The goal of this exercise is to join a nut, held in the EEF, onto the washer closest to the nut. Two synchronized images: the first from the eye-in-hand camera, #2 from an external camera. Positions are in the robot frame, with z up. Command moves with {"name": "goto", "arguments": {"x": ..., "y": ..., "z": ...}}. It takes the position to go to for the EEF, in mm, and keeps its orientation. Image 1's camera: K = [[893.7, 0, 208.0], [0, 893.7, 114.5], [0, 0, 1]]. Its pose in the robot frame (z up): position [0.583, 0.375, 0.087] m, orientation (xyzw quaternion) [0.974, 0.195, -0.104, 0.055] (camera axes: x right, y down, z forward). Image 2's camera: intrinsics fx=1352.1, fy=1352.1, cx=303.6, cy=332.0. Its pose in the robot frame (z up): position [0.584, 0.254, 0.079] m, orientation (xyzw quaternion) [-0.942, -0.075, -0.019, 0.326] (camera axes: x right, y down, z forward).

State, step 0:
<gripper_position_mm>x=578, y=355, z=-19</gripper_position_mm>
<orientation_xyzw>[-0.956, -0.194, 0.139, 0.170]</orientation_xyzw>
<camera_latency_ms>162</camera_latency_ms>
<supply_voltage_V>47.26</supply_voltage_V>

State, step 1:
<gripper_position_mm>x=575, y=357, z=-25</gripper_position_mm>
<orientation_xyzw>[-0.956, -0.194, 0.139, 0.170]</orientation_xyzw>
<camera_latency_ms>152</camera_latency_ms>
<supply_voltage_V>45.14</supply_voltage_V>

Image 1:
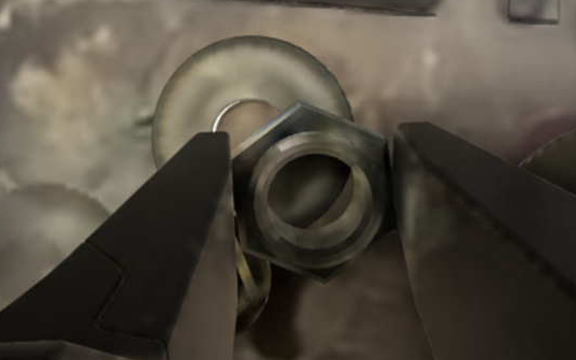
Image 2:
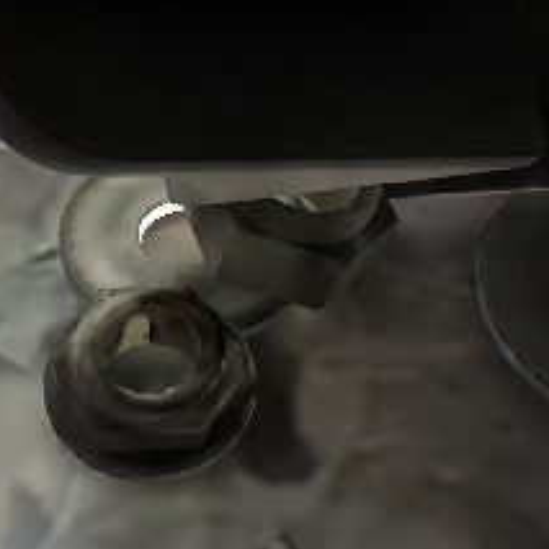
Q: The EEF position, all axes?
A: x=575, y=357, z=-25

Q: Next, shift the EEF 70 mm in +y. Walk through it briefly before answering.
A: Now at x=575, y=357, z=-25
Move by x=0, y=70, z=0
x: 575 + 0 = 575
y: 357 + 70 = 427
z: -25 + 0 = -25
Answer: {"name": "goto", "arguments": {"x": 575, "y": 427, "z": -25}}

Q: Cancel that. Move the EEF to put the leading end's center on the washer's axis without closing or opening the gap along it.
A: {"name": "goto", "arguments": {"x": 565, "y": 359, "z": -25}}
